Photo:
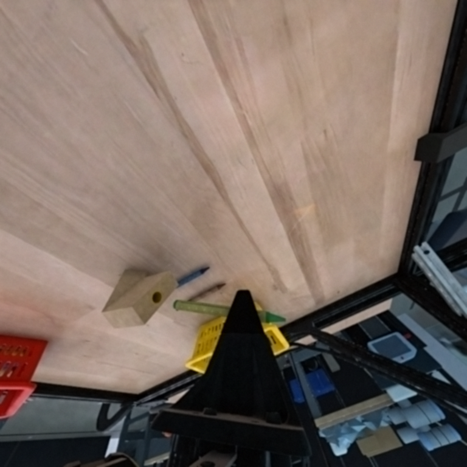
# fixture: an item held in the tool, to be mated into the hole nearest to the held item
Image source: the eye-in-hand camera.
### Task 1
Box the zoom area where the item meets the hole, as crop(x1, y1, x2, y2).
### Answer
crop(100, 250, 200, 350)
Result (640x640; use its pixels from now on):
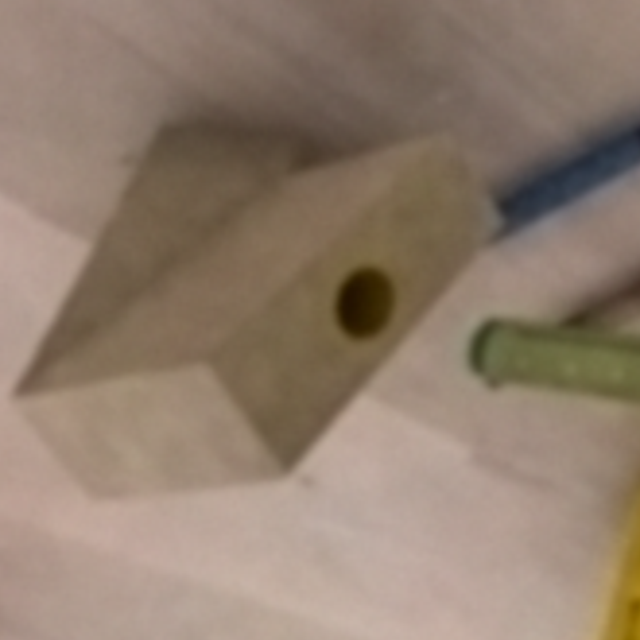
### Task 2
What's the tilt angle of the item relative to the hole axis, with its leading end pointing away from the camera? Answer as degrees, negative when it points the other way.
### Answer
-9
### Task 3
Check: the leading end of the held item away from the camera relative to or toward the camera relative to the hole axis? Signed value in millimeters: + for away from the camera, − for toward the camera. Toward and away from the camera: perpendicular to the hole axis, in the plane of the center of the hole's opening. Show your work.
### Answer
Leading end at (484, 346), hole at (366, 302)
Gap along the axis ≈ 29.1 mm
Pushed straight in, it lands at (338, 371)
Its miss has a component of 27.9 px toward the camera
Scale that way ≈ 5.91 px/mm
Offset = 27.9 / 5.91 = 4.7 mm
=> -4.7
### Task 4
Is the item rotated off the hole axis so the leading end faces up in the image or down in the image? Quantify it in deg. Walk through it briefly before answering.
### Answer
Leading end at (484, 346)
20 mm back along its center line: (612, 365)
If it were straight, that would be at (598, 327)
The difference has a component of 40.9 px down in the image
At about 8.29 px/mm, that's 40.9 / 8.29 = 4.9 mm
Its rear end leans asin(4.9 / 20) = 14° that way, so its leading end points up in the image
=> 14 degrees up
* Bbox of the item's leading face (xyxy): [465, 316, 502, 377]
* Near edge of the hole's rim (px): (334, 307)
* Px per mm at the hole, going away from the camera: 5.7
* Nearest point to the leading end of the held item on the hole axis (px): (506, 274)
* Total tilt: 17 degrees
